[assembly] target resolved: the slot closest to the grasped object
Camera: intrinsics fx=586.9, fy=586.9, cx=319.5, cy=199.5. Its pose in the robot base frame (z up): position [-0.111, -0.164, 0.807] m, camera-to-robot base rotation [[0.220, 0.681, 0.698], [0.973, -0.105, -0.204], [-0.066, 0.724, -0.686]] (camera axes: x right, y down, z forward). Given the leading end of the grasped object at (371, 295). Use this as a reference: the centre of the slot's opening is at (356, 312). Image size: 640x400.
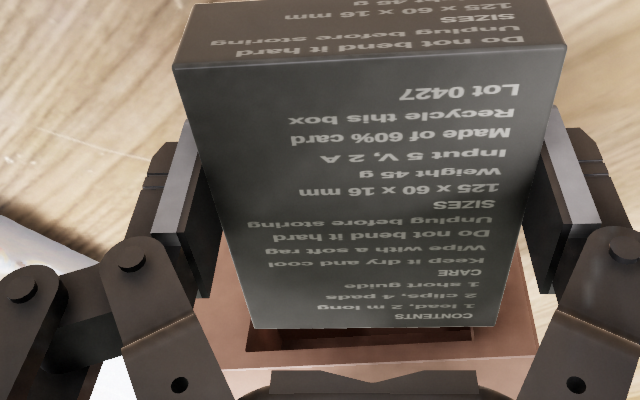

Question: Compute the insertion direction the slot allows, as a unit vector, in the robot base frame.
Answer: [1.00, 0.00, 0.00]
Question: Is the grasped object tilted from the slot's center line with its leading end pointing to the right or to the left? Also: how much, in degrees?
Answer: 8° left
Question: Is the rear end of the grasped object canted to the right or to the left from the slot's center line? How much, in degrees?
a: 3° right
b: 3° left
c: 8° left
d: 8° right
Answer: d
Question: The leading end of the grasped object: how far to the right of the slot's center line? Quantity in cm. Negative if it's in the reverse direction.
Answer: 0.6
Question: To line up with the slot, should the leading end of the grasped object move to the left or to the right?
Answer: left
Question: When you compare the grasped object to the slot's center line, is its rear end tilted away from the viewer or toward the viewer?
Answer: toward
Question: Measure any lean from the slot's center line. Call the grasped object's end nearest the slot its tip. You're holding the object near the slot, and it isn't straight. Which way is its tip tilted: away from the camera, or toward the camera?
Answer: away
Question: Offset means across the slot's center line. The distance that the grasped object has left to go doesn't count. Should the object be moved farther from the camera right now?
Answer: Yes
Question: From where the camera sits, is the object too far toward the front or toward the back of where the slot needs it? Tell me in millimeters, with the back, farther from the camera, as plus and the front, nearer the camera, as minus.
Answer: -4 mm
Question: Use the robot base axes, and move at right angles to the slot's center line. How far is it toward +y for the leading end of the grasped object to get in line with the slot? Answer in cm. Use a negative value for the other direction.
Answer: -0.7
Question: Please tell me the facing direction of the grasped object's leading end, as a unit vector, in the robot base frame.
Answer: [0.99, -0.14, -0.02]
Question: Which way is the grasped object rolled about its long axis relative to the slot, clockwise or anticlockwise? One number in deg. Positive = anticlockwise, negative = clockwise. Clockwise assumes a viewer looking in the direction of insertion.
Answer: 2
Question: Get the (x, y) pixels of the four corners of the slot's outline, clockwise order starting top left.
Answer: (255, 289), (466, 273), (474, 340), (244, 352)
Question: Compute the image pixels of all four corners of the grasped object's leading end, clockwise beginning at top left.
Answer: (261, 267), (483, 263), (495, 327), (253, 330)
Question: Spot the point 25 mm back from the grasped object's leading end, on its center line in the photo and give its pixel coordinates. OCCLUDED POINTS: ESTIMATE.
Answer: (370, 244)
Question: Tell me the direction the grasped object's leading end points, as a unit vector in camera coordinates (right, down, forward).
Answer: [0.08, 0.68, 0.73]
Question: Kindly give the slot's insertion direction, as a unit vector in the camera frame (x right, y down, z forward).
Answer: [0.22, 0.68, 0.70]
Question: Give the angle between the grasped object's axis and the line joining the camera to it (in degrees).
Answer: 33
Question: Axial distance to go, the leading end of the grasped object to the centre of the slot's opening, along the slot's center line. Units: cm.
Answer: 1.1 cm
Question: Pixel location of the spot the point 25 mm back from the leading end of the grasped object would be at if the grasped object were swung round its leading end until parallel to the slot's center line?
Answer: (357, 243)
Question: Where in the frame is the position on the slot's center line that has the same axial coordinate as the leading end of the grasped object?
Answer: (349, 292)
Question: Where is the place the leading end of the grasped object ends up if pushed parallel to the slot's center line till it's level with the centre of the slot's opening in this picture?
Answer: (377, 316)
